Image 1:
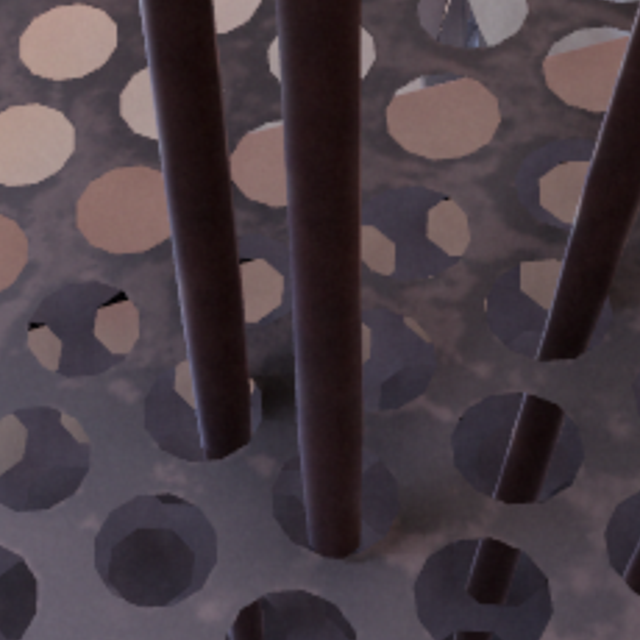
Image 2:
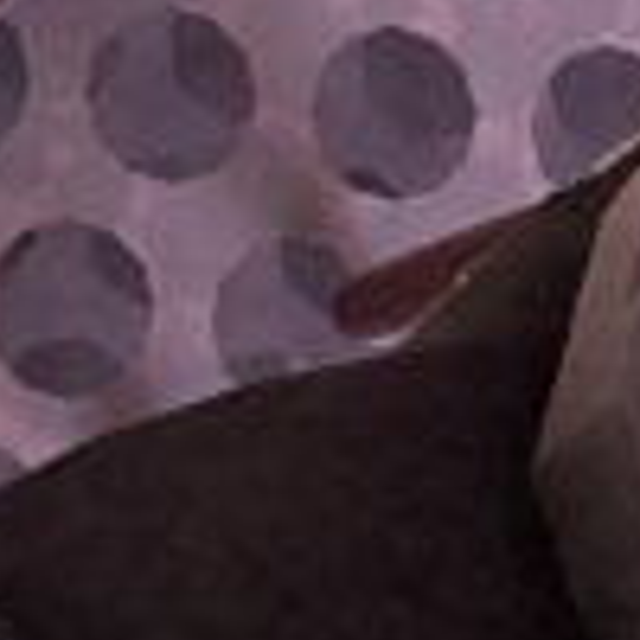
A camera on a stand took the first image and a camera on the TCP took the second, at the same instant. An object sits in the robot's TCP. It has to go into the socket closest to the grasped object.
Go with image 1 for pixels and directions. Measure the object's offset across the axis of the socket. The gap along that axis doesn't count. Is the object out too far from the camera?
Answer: No
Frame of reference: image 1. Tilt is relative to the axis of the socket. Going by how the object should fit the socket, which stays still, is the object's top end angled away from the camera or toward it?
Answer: The top end is angled 1.8 degrees toward the camera.
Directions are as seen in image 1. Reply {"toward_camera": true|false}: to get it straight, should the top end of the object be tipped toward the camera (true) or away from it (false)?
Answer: {"toward_camera": false}
